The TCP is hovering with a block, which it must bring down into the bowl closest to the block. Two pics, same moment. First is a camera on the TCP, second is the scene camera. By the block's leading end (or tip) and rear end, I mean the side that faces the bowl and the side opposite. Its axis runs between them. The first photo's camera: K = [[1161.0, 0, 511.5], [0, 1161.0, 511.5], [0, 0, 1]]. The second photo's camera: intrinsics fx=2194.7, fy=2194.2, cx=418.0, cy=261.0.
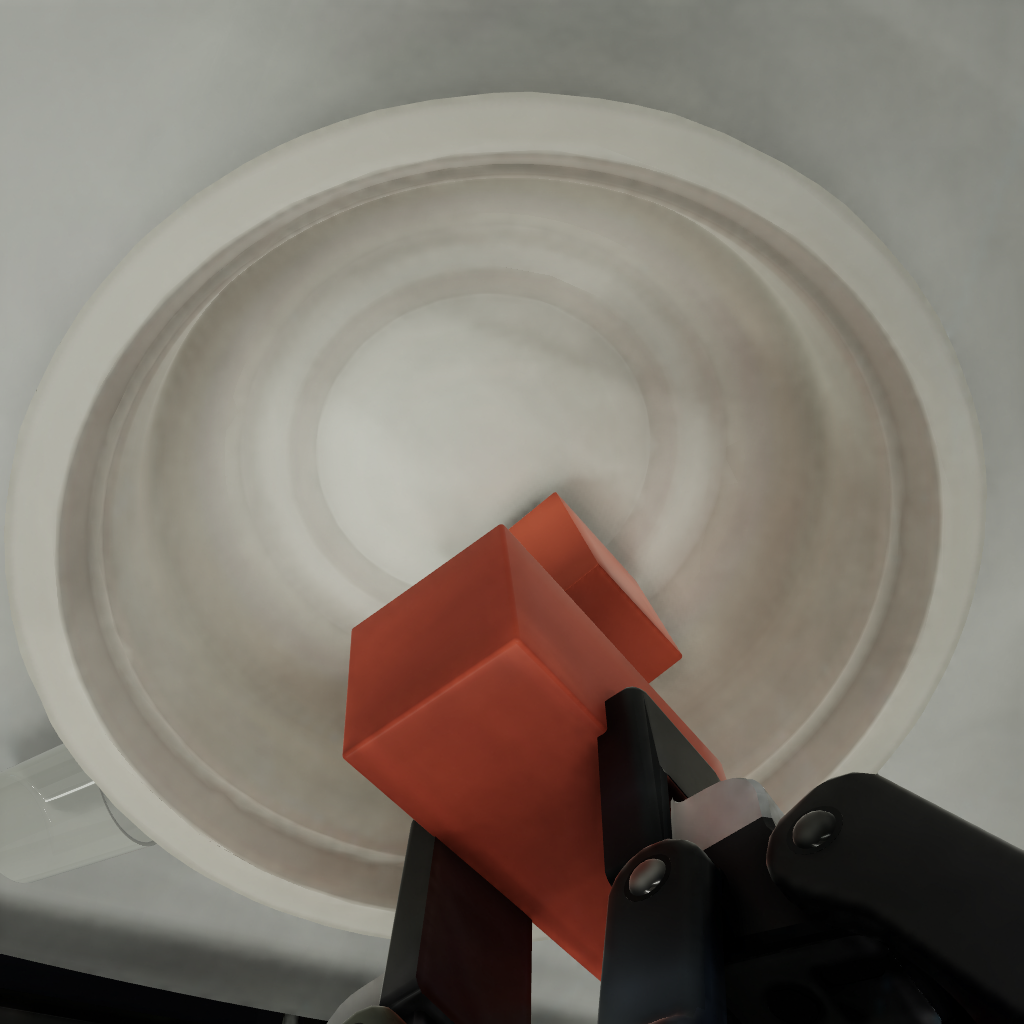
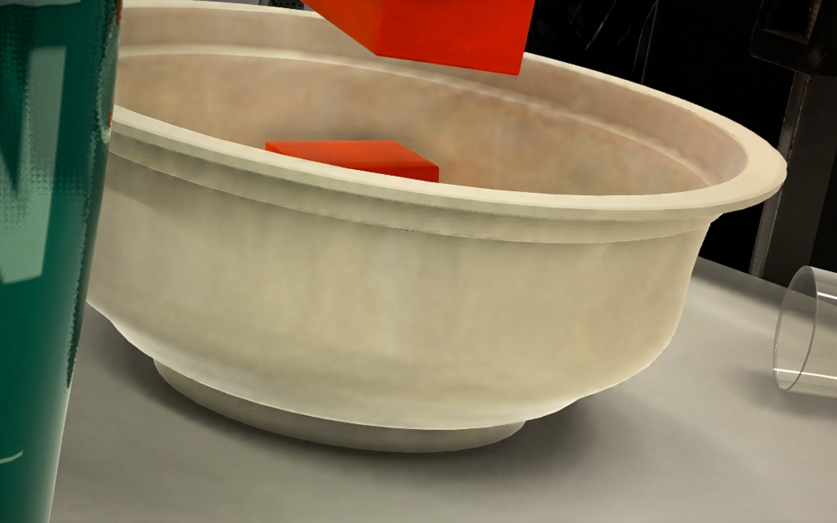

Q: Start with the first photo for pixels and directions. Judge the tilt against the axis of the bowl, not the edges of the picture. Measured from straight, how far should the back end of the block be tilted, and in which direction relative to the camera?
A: 2°, toward the camera

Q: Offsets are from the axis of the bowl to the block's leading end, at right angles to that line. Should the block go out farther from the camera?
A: No

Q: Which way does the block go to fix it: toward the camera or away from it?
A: Toward the camera, 13.3 mm.

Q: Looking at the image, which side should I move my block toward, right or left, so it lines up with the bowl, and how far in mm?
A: Left, 1.9 mm

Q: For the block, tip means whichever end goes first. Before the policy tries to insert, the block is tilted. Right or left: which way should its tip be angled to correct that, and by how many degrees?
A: Left, 2 degrees
